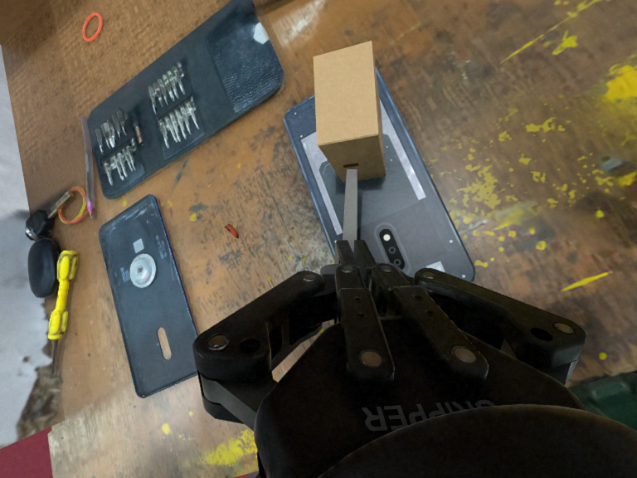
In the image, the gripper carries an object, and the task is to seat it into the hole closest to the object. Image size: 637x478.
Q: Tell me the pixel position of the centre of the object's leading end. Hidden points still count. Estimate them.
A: (351, 169)
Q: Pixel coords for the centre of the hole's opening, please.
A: (350, 165)
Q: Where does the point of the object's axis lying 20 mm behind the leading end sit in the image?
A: (350, 204)
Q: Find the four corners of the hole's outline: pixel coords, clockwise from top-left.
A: (342, 165), (357, 162), (359, 165), (343, 168)
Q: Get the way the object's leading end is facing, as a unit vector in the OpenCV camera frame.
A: [0.00, -0.97, -0.23]
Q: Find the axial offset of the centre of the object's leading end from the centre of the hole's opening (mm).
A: 4.9
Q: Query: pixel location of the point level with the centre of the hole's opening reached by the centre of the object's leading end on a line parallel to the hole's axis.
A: (351, 161)
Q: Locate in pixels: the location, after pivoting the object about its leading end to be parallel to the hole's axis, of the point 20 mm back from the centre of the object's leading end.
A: (353, 203)
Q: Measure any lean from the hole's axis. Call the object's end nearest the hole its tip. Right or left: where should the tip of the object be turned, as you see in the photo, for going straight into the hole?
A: left
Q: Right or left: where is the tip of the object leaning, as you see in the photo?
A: right
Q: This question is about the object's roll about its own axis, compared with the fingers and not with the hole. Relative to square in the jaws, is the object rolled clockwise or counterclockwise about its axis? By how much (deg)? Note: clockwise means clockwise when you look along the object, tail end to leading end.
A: Unclear from this view: somewhere between 27° clockwise and 9° counterclockwise. A closer look or another angle would help.
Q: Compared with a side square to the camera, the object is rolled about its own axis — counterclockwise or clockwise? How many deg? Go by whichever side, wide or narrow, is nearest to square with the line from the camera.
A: Hard to tell from this view: probably between 41° clockwise and 5° clockwise. I'd look again from closer, or from another side.
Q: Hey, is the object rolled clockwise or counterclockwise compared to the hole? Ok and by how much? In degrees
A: Hard to tell from this view: probably between 50° clockwise and 14° clockwise. I'd look again from closer, or from another side.
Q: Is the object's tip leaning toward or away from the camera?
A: It's leaning toward the camera.
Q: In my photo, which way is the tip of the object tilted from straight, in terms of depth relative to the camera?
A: Toward the camera
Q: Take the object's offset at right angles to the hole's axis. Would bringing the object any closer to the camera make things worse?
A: Yes
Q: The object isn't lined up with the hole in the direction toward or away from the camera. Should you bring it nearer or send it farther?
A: Farther
